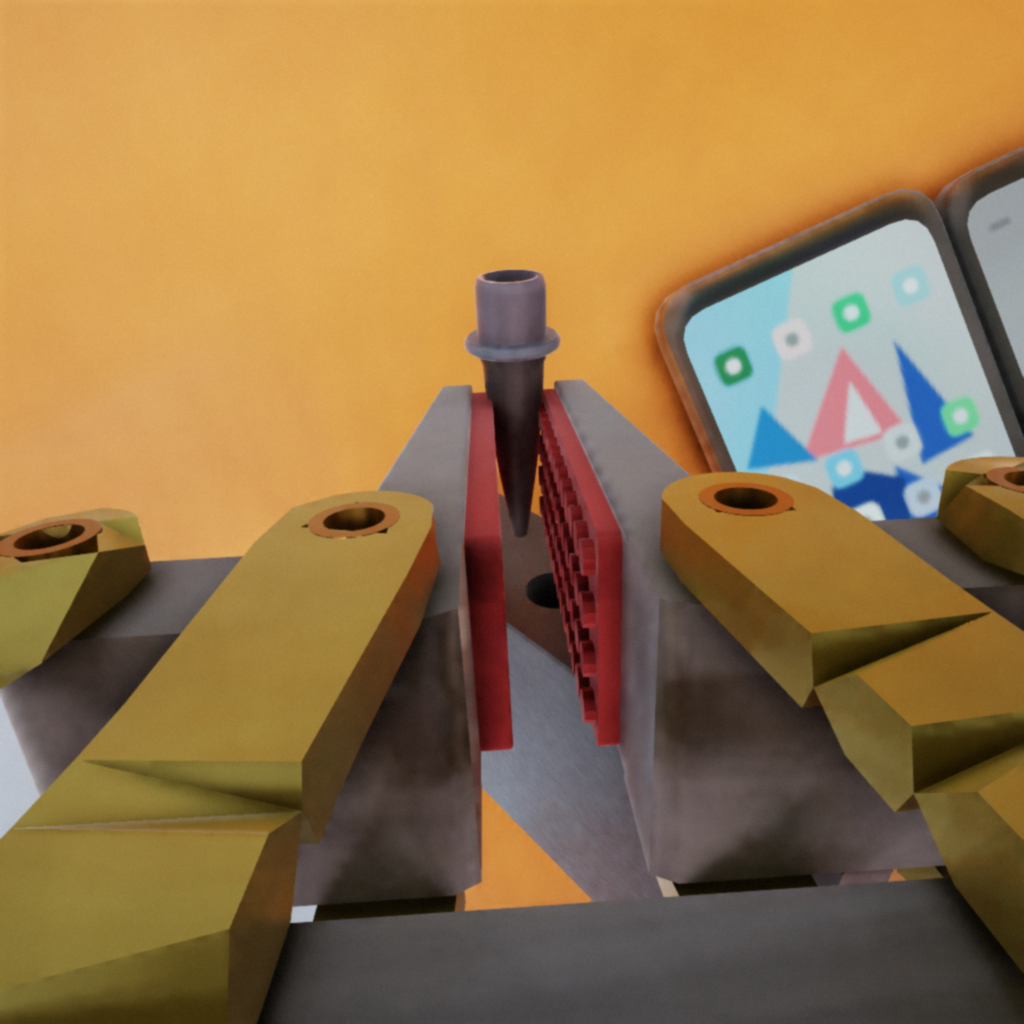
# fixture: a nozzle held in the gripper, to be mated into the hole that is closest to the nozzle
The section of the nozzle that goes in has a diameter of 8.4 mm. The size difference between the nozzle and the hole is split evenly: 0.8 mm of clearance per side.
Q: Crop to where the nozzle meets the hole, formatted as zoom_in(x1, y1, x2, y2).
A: zoom_in(350, 350, 710, 710)
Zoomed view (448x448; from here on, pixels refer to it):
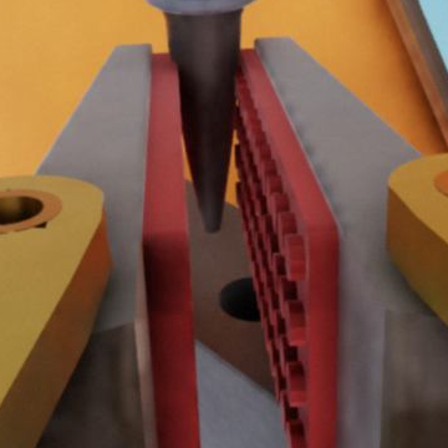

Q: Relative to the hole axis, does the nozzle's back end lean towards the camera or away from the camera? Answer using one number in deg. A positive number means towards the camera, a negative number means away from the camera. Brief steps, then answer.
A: Leading end at [212, 230]
30 mm back along its center line: [203, 12]
If it were straight, that would be at [206, 11]
The difference has a component of 0.3 px towards the camera
At about 2.75 px/mm, that's 0.3 / 2.75 = 0.1 mm
Its back end leans asin(0.1 / 30) = 0° that way
Answer: 0

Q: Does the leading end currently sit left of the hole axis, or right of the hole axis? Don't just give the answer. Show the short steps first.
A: Leading end at [212, 230], hole at [255, 298]
Gap along the axis ≈ 8.7 mm
Pushed straight in, it lands at [213, 283]
Its miss has a component of 41.4 px left
Scale that way ≈ 7.31 px/mm
Offset = 41.4 / 7.31 = 5.7 mm
Answer: Left

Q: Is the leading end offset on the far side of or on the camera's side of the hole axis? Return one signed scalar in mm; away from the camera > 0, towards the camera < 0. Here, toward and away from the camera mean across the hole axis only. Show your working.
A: Leading end at [212, 230], hole at [255, 298]
Gap along the axis ≈ 8.7 mm
Pushed straight in, it lands at [213, 283]
Its miss has a component of 15.5 px away from the camera
Scale that way ≈ 4.36 px/mm
Offset = 15.5 / 4.36 = 3.6 mm
Answer: 3.6

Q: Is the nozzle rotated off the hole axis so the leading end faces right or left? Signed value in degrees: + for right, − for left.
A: 1

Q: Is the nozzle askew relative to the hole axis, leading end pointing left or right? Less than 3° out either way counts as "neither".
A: neither
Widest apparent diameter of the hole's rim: 74 px
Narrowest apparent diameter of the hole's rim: 45 px
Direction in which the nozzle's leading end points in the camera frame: [0.04, 0.86, 0.51]
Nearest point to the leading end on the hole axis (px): [255, 244]
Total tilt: 1°
